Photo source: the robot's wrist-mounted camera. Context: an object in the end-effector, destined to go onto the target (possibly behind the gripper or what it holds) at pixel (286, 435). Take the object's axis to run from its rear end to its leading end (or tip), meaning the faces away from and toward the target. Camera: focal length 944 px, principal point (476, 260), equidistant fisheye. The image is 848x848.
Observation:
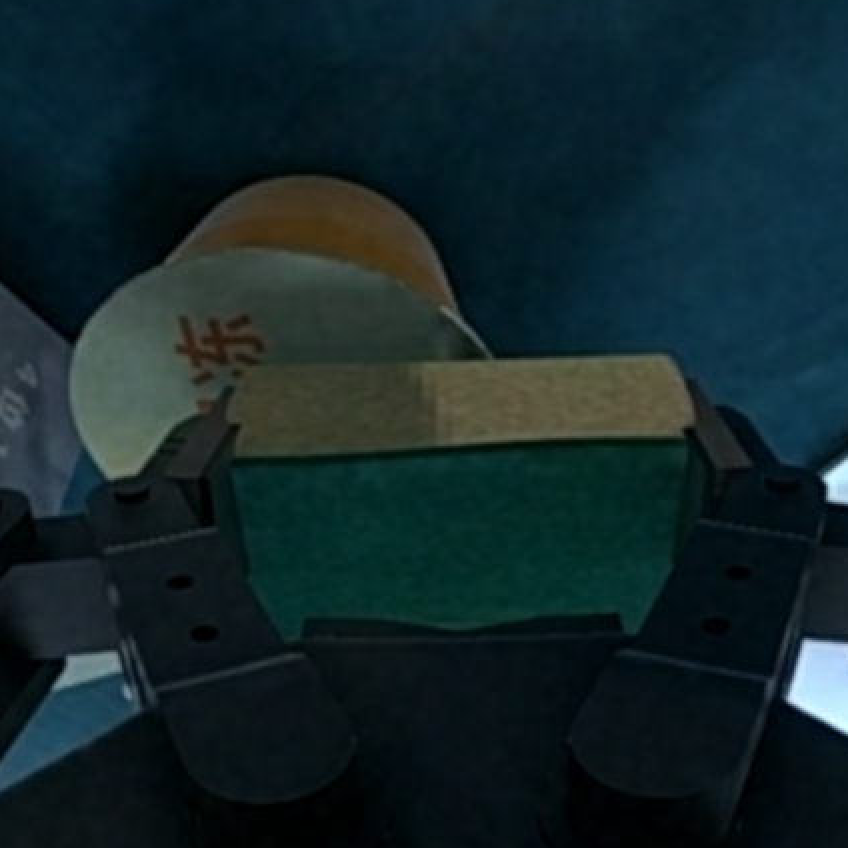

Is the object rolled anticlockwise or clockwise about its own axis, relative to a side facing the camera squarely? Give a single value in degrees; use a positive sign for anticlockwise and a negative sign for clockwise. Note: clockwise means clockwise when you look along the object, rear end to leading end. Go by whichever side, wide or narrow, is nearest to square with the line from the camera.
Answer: 0

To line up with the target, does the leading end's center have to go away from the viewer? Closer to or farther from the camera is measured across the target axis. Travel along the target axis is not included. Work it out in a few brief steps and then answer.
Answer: Leading end at (472, 598), target at (286, 435)
Gap along the axis ≈ 12.6 mm
Pushed straight on, it lands at (471, 547)
Its miss has a component of 97.8 px away from the viewer
Scale that way ≈ 3.26 px/mm
Offset = 97.8 / 3.26 = 30.0 mm
=> no

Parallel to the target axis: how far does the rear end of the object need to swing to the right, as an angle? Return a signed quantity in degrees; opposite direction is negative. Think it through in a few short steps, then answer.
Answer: Leading end at (472, 598)
10 mm back along its center line: (474, 635)
If it were straight, that would be at (473, 641)
The difference has a component of 0.2 px to the left
At about 5.3 px/mm, that's 0.2 / 5.3 = 0.0 mm
Its rear end leans asin(0.0 / 10) = 0° that way
=> 0

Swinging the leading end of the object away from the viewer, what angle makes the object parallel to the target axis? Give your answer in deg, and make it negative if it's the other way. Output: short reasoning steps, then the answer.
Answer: If it were straight, the object would be seen about 57° from end-on
It's seen about 46° from end-on
Its rear end leans 57 - 46 = 11° toward the viewer, so its leading end points away from the viewer
=> -11

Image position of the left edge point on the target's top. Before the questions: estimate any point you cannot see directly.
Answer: (70, 413)

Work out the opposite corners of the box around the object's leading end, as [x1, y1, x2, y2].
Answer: [244, 342, 675, 763]

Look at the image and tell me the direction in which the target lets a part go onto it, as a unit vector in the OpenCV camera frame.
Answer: [-0.02, -0.59, 0.80]

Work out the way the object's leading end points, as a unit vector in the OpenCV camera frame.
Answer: [-0.03, -0.42, 0.91]

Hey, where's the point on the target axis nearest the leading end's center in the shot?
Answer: (277, 489)
